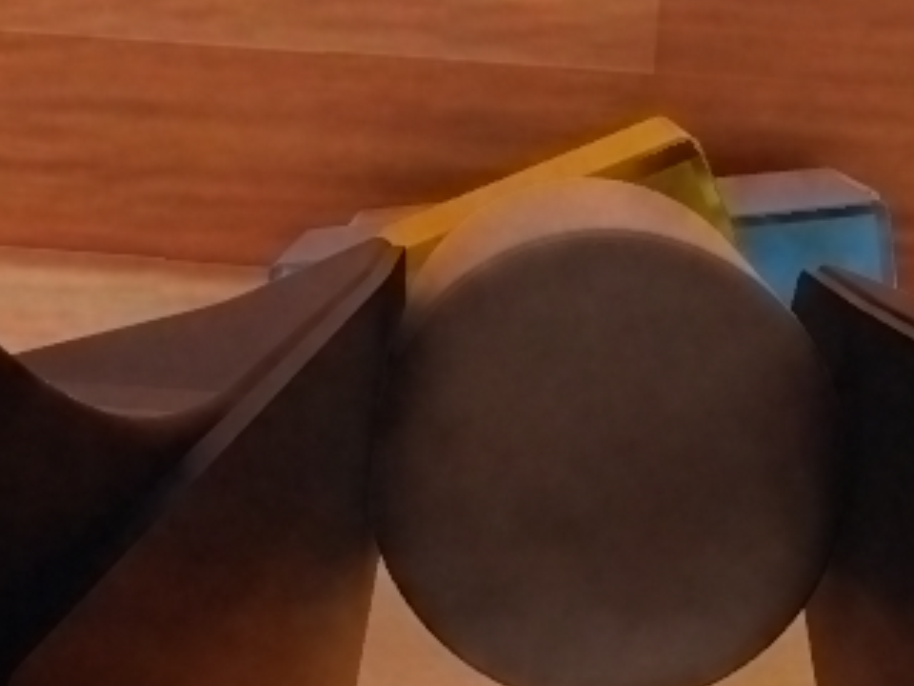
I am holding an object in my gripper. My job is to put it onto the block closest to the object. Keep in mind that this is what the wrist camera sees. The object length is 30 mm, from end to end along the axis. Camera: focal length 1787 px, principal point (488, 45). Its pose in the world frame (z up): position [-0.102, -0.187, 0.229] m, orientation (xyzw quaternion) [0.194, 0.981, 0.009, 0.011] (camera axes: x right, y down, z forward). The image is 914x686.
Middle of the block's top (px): (590, 375)
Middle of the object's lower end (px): (584, 366)
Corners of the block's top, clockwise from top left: (345, 275), (696, 132), (836, 475), (486, 616)
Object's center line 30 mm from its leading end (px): (604, 470)
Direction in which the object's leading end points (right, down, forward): [0.01, -0.03, 1.00]

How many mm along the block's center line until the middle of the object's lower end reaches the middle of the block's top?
Hard to tell when looking along the axis: roughly 2 to 17 mm. A look from the side would settle it.
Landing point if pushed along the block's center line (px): (581, 354)

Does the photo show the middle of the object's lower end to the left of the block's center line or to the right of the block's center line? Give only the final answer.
Left

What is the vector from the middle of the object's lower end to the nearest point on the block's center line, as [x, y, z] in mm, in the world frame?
[0.0, 1.8, 0.0]

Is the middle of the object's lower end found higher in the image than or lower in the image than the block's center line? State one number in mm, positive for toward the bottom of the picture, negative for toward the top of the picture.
-1.6

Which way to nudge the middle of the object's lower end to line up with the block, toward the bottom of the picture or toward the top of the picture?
Down

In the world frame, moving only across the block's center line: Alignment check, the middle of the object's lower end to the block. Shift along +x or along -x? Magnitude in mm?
0.0 mm

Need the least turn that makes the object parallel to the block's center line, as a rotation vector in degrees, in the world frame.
[0, 0, 0]

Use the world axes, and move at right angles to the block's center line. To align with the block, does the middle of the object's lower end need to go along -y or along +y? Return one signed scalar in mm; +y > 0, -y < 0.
1.8
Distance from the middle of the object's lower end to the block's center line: 1.8 mm
